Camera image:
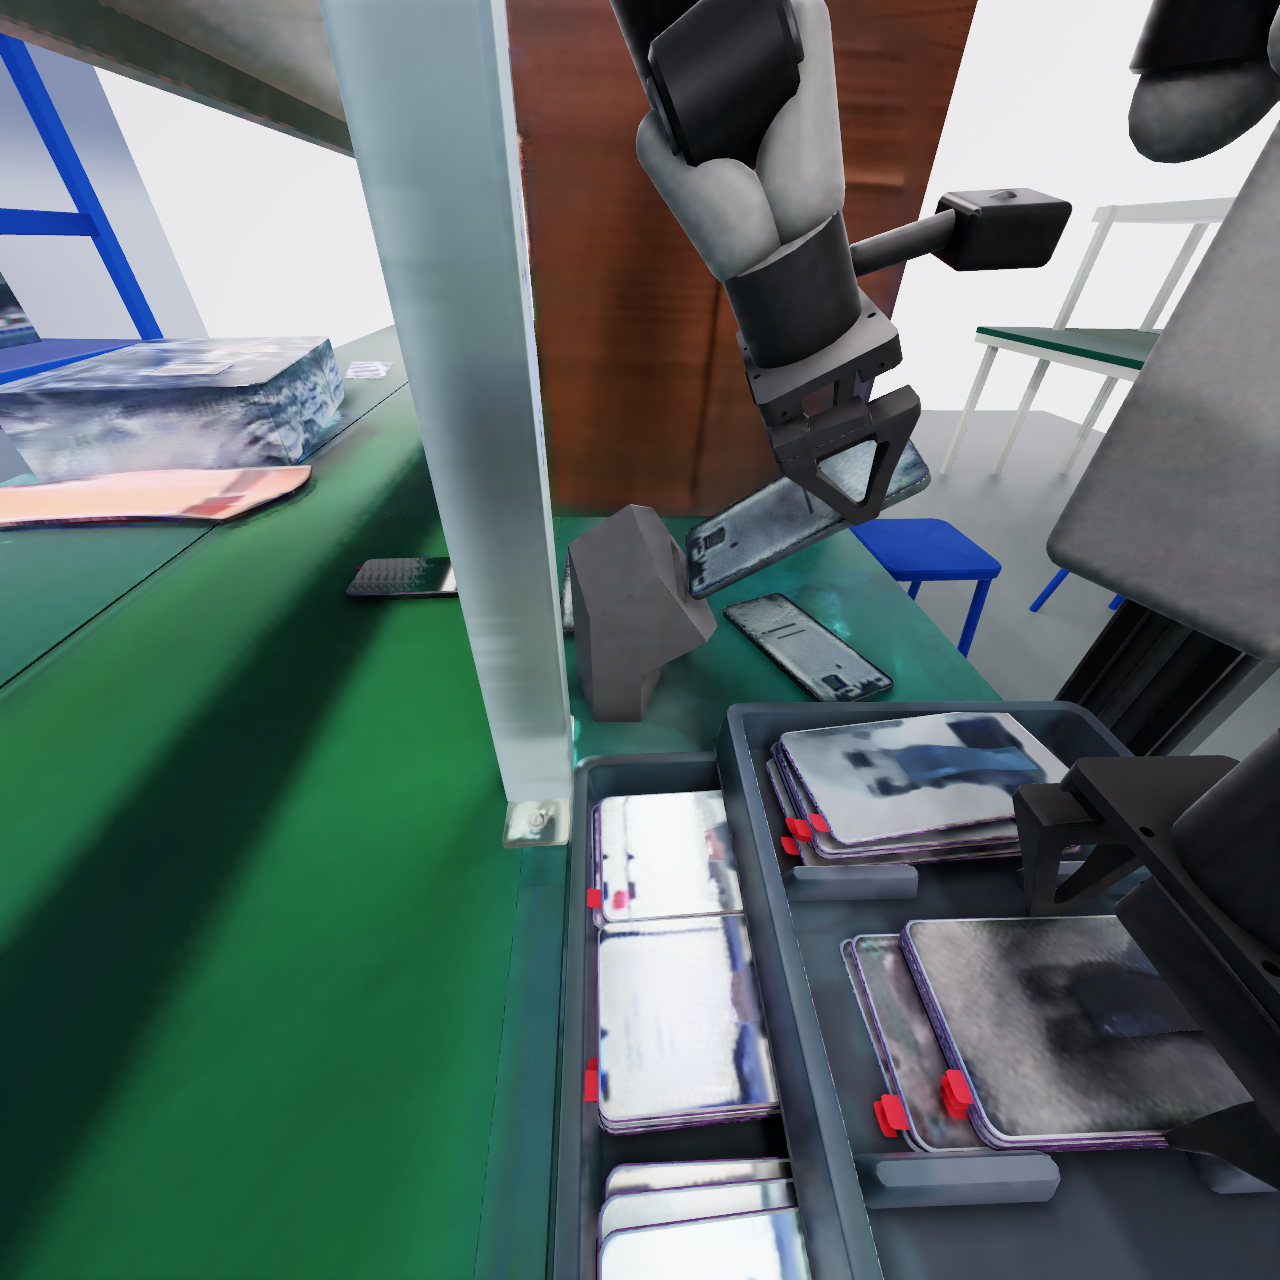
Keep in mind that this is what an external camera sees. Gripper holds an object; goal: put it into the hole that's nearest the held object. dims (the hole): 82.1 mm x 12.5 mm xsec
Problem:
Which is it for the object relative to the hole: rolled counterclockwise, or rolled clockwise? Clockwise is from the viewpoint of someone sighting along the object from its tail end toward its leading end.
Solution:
Counterclockwise
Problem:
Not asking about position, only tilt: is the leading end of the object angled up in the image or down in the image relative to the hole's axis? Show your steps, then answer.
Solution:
Leading end at (688, 565)
50 mm back along its center line: (747, 534)
If it were straight, that would be at (747, 531)
The difference has a component of 1.8 px down in the image
At about 1.39 px/mm, that's 1.8 / 1.39 = 1.3 mm
Its tail end leans asin(1.3 / 50) = 1° that way, so its leading end points up in the image
Final answer: Up
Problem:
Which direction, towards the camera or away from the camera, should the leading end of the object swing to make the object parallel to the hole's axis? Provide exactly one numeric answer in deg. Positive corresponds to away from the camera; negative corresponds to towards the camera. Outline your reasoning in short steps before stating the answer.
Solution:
If it were straight, the object would be seen about 79° from end-on
It's seen about 70° from end-on
Its tail end leans 79 - 70 = 9° towards the camera, so its leading end points away from the camera
Final answer: -9
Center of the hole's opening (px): (678, 570)
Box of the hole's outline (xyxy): [670, 539, 686, 605]
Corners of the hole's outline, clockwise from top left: (670, 539), (678, 550), (686, 605), (677, 593)
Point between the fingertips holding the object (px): (849, 484)
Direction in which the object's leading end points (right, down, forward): [-0.79, 0.38, 0.48]
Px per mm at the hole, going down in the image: 1.3
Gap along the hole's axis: 8.3 mm
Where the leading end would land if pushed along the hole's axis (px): (679, 571)
